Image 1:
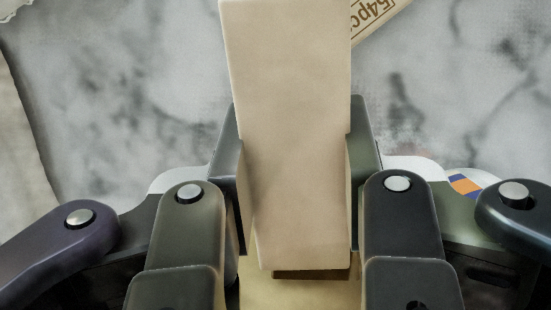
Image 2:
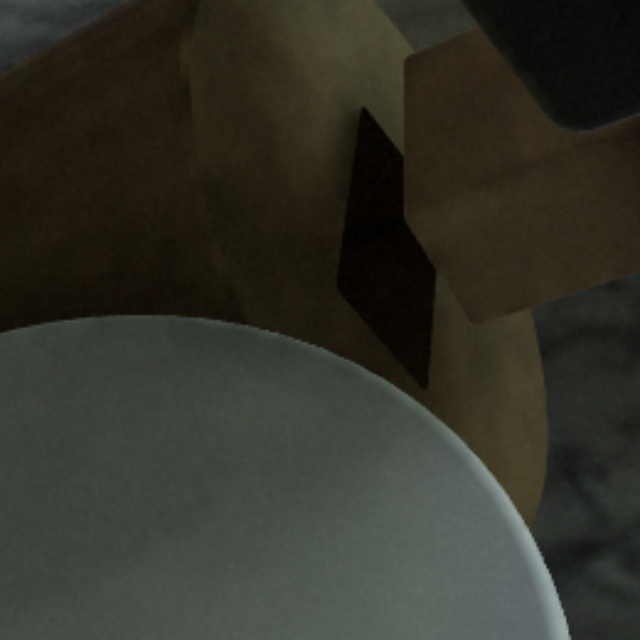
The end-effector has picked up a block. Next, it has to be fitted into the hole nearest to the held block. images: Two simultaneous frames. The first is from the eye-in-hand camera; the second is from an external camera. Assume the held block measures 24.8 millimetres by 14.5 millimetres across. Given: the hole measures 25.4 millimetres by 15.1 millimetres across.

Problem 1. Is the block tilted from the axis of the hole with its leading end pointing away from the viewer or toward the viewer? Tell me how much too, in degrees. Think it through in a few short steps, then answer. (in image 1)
Leading end at (304, 251)
50 mm back along its center line: (292, 97)
If it were straight, that would be at (311, 106)
The difference has a component of 10.1 px away from the viewer
At about 2.49 px/mm, that's 10.1 / 2.49 = 4.1 mm
Its rear end leans asin(4.1 / 50) = 5° that way, so its leading end points toward the viewer
Final answer: 5° toward
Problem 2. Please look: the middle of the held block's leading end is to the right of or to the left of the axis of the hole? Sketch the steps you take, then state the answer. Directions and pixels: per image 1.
Leading end at (304, 251), hole at (314, 258)
Gap along the axis ≈ 5.2 mm
Pushed straight in, it lands at (303, 262)
Its miss has a component of 10.4 px to the left
Scale that way ≈ 3.39 px/mm
Offset = 10.4 / 3.39 = 3.1 mm
Final answer: Left
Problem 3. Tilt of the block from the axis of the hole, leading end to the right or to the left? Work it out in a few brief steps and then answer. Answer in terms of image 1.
Leading end at (304, 251)
50 mm back along its center line: (292, 97)
If it were straight, that would be at (311, 106)
The difference has a component of 20.1 px to the left
At about 4.5 px/mm, that's 20.1 / 4.5 = 4.5 mm
Its rear end leans asin(4.5 / 50) = 5° that way, so its leading end points to the right
Final answer: Right
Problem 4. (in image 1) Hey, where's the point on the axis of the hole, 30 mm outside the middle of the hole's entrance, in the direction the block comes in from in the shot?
(319, 185)
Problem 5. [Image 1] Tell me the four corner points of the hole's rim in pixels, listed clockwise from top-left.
(272, 237), (354, 239), (360, 280), (270, 279)
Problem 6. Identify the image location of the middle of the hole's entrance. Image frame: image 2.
(393, 243)
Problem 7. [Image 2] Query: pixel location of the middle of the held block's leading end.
(434, 187)
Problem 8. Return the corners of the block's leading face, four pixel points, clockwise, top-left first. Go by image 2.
(400, 55), (463, 163), (472, 332), (399, 217)
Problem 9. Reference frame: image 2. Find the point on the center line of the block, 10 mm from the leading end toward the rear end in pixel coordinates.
(537, 148)
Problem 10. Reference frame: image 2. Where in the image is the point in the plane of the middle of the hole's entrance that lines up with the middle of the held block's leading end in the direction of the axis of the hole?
(386, 207)
